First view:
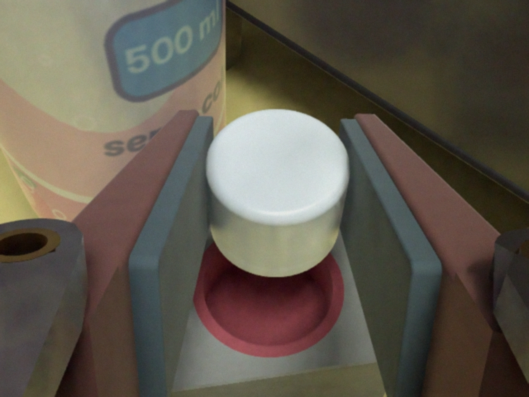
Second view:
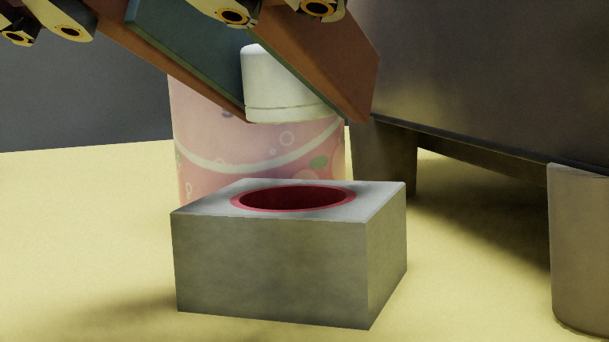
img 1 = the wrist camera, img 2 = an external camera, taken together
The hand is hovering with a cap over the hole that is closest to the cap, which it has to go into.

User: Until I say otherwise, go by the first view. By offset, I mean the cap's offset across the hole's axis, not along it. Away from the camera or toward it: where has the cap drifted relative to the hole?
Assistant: Away from it
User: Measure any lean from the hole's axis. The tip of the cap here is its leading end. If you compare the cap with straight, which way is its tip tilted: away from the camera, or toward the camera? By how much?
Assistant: Away from the camera, 4 degrees
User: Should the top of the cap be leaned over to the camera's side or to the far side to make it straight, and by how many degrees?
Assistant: To the far side, 4 degrees.
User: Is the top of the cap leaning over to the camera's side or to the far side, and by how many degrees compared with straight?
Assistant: To the camera's side, 4 degrees.
